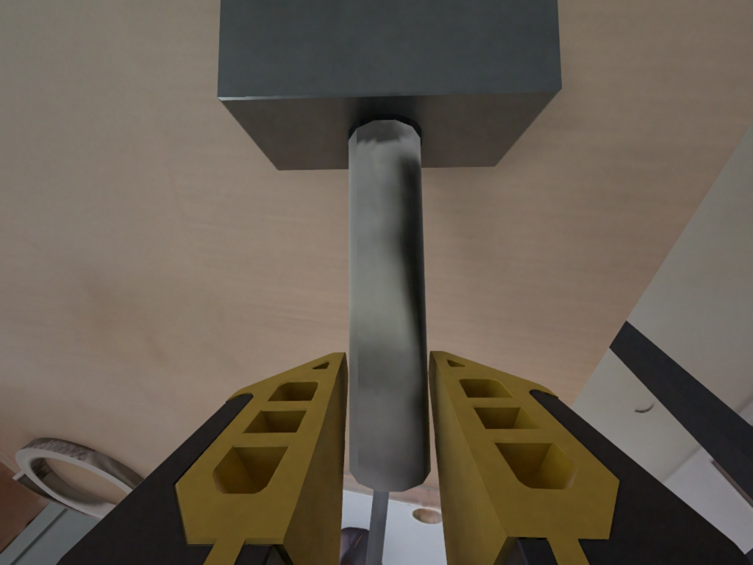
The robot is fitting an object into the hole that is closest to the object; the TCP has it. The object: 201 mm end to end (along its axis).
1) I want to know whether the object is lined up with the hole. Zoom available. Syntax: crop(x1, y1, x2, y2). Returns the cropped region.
crop(240, 0, 570, 330)
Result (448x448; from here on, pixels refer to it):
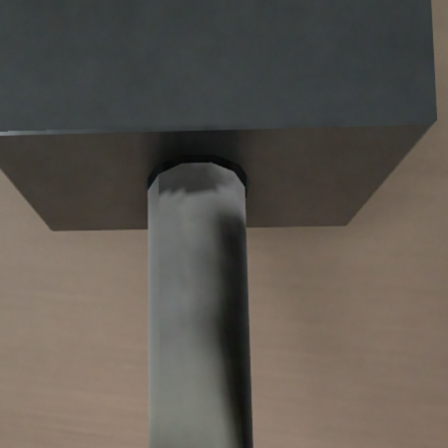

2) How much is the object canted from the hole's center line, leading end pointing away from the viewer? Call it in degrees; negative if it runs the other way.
3

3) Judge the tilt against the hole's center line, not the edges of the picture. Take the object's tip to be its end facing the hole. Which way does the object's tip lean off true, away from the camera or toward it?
Away

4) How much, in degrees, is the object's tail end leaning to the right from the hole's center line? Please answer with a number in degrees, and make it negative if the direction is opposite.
0

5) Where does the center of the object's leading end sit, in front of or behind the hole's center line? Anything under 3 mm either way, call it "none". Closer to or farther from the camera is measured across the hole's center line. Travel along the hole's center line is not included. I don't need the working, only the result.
none

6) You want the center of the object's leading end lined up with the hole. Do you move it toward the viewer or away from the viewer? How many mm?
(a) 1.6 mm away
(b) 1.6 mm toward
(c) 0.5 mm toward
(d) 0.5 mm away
b

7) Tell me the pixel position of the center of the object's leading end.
(196, 196)

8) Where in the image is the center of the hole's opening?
(197, 190)

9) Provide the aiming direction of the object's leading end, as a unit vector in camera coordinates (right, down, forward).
[0.00, -0.99, 0.11]

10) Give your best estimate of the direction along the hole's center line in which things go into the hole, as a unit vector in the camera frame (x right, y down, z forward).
[0.00, -1.00, 0.06]

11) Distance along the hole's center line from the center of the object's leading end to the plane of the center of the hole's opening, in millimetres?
0.7 mm

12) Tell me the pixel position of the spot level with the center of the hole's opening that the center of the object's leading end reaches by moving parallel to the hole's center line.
(196, 193)
